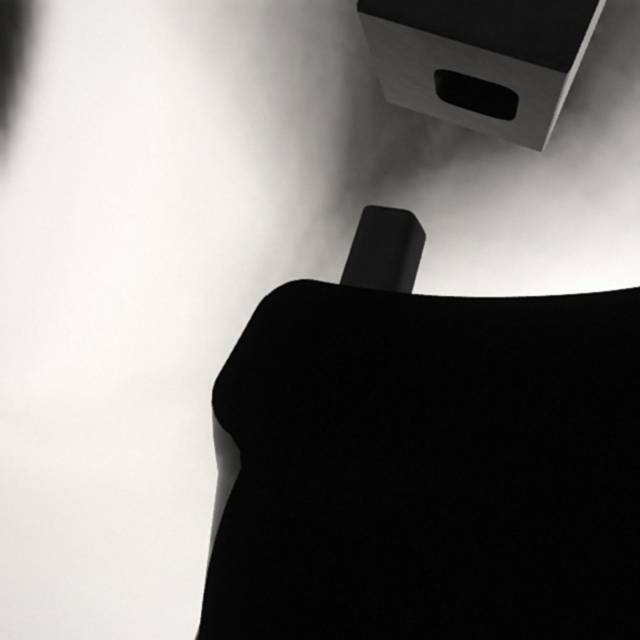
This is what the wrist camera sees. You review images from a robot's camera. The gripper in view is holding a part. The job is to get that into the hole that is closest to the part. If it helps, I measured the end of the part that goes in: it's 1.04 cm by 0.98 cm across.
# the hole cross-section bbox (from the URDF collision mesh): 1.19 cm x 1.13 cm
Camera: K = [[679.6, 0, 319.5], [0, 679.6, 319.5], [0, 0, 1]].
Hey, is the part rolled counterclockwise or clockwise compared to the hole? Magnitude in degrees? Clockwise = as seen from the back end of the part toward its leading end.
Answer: counterclockwise, 13 degrees

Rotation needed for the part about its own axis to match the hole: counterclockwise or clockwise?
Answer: clockwise

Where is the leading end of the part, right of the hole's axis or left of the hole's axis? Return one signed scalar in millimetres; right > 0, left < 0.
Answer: -3.5

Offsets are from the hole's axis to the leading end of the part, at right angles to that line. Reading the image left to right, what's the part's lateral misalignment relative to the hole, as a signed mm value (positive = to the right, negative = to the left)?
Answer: -3.5 mm

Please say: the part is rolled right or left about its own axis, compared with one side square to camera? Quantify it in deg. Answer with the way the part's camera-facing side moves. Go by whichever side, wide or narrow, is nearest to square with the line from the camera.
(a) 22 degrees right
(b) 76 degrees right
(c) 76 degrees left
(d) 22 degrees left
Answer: d

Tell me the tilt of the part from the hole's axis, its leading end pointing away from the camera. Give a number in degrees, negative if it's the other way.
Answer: 8

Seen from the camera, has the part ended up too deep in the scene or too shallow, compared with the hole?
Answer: Too deep

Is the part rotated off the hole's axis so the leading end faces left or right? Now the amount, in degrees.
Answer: left, 6 degrees

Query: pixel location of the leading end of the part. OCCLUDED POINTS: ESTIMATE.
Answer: (397, 217)

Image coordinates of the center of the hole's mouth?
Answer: (475, 95)

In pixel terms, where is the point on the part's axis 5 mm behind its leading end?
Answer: (388, 250)

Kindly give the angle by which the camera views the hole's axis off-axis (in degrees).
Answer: 70 degrees

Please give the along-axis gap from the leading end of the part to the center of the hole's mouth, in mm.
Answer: 16.8 mm

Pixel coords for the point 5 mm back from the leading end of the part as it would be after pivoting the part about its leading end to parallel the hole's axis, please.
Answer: (384, 249)
